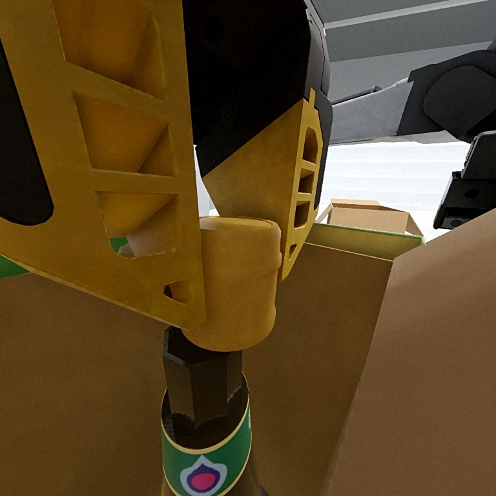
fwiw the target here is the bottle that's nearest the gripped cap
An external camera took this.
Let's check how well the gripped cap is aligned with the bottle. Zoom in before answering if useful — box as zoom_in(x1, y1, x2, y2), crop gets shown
zoom_in(120, 190, 340, 410)
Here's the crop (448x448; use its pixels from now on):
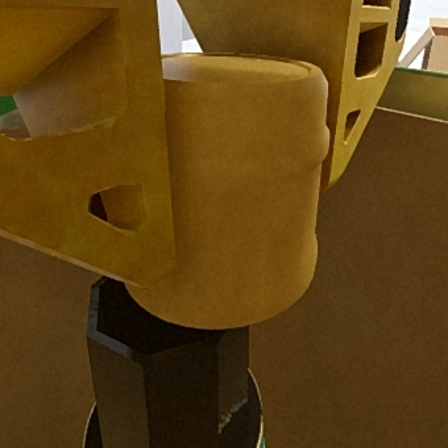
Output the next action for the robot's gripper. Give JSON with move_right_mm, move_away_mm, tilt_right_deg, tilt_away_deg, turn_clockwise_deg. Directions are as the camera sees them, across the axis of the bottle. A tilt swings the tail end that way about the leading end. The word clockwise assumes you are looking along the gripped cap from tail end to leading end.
{"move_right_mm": -9.2, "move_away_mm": -1.1, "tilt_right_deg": -1, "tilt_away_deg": -1, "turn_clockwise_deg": 0}
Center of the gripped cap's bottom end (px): (221, 251)
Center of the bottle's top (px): (170, 289)
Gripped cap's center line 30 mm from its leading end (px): (223, 88)
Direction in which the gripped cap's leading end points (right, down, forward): [-0.04, 0.96, 0.29]
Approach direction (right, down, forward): [-0.04, 0.95, 0.31]
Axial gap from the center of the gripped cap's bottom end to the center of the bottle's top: 0.0061 m
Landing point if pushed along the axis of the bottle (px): (221, 279)
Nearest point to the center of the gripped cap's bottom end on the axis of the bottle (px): (168, 260)
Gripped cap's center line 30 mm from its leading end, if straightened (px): (222, 89)
